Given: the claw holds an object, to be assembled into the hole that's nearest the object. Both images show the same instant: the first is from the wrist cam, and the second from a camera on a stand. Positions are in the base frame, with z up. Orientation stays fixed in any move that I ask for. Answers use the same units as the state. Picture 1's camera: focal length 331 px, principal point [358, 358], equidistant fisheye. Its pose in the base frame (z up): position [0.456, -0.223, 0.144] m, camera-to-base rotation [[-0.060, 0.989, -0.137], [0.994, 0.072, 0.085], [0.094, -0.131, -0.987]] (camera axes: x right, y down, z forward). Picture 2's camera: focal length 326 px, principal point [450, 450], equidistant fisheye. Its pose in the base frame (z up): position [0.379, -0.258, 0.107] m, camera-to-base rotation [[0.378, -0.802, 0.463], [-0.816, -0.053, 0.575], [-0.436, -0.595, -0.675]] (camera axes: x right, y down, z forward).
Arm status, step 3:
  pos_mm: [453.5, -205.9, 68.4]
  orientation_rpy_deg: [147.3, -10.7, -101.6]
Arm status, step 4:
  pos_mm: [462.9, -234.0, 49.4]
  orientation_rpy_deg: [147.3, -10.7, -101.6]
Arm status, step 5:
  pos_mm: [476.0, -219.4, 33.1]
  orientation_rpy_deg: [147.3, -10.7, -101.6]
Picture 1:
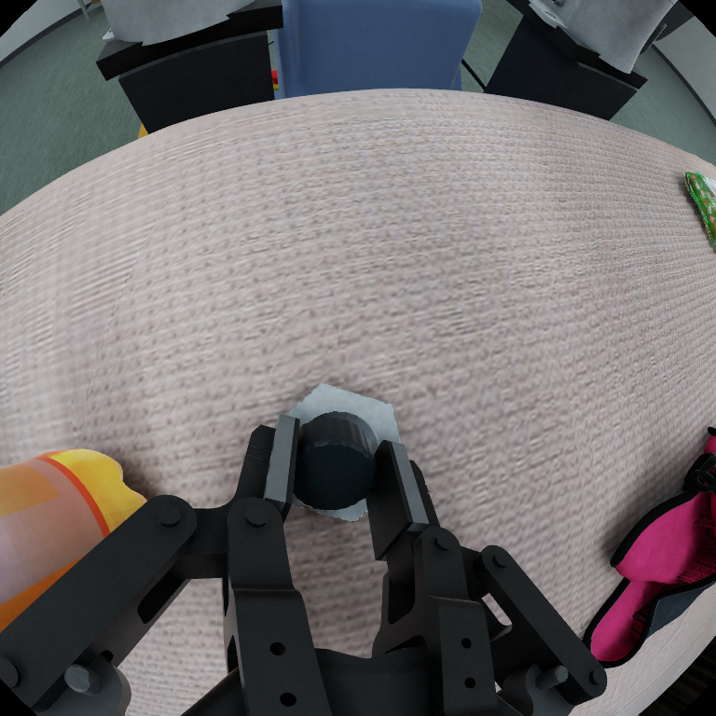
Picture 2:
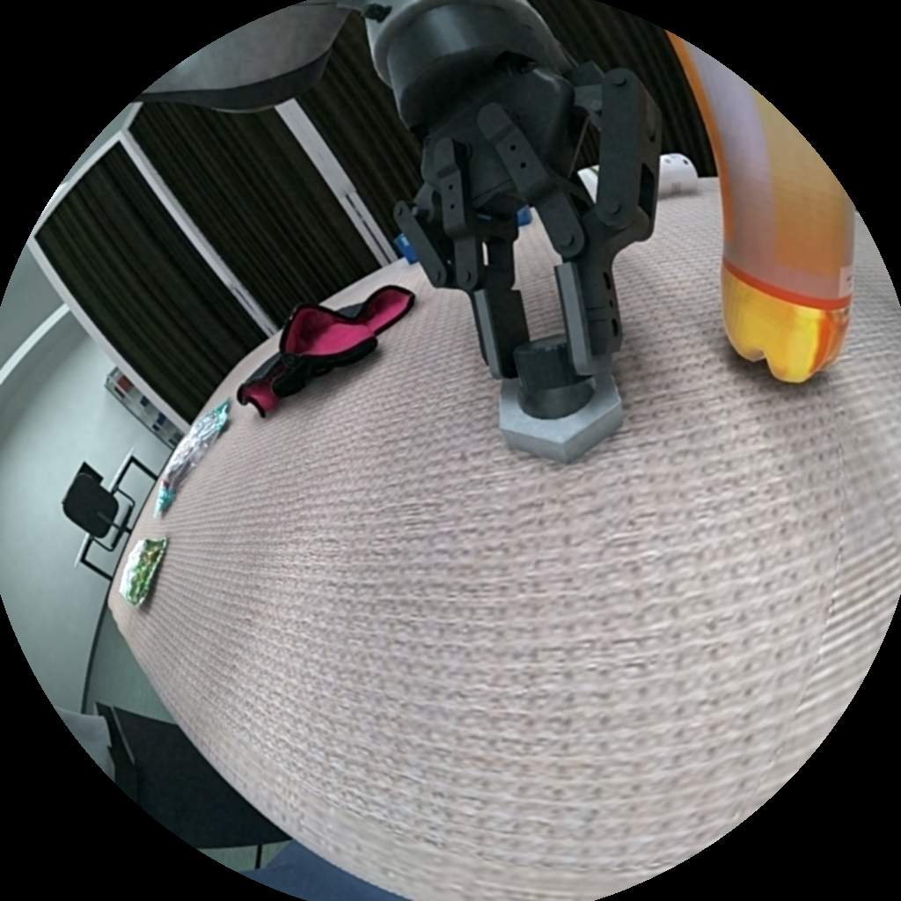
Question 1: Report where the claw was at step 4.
[462.9, -234.0, 49.4]
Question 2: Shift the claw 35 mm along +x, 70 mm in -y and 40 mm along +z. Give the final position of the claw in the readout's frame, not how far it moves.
[511.0, -289.4, 73.1]
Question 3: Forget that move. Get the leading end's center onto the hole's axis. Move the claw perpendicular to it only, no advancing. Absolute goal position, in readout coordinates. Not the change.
[477.3, -215.7, 33.1]
